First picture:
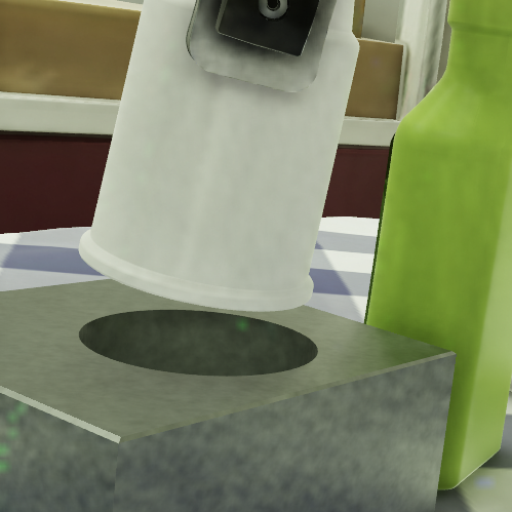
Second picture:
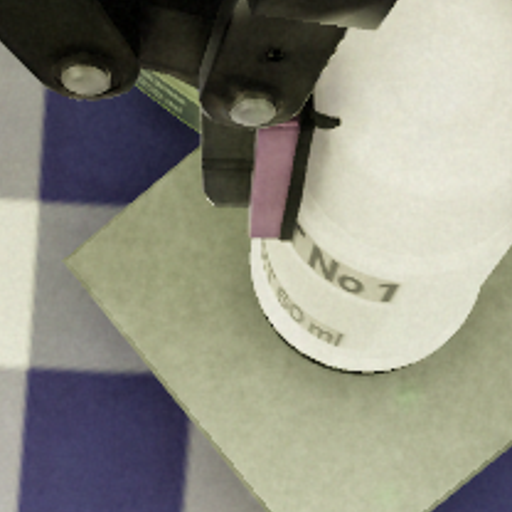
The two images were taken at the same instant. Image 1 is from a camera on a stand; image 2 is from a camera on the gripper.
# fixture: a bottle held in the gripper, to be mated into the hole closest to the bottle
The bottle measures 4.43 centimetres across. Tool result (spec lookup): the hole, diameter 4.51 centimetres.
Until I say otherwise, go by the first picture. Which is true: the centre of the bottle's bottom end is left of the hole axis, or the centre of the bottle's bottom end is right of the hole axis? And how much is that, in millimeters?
1.9 mm left

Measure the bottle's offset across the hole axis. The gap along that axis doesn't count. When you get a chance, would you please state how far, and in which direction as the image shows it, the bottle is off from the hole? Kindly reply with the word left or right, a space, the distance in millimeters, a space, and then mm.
left 1.9 mm

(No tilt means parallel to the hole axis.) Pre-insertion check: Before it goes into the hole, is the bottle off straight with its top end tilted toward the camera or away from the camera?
Its top end is tilted 3° toward the camera.

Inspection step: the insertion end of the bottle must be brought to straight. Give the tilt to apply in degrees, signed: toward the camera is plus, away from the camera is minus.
3°

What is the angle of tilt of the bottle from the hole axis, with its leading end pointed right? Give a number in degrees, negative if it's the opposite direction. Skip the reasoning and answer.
-7

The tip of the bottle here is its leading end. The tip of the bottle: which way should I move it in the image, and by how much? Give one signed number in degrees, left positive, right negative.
-7°
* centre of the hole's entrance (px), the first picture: (201, 340)
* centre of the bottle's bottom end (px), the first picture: (198, 271)
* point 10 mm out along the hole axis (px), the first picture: (206, 290)
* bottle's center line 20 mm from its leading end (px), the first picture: (220, 172)
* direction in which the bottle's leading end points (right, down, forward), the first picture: [-0.27, 0.95, 0.19]
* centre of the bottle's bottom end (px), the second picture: (365, 259)
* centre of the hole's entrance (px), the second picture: (363, 265)
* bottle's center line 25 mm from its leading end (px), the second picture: (386, 210)
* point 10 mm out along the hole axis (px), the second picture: (367, 254)
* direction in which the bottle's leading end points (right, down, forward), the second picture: [0.03, 0.15, 0.99]
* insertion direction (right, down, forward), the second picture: [0.08, 0.04, 1.00]
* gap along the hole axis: 13.4 mm
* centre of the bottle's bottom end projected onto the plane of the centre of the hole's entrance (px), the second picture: (359, 274)
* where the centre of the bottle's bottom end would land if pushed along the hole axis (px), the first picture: (191, 338)

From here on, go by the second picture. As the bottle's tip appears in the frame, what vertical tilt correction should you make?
Tip tilted up

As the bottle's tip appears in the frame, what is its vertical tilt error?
Tip tilted down
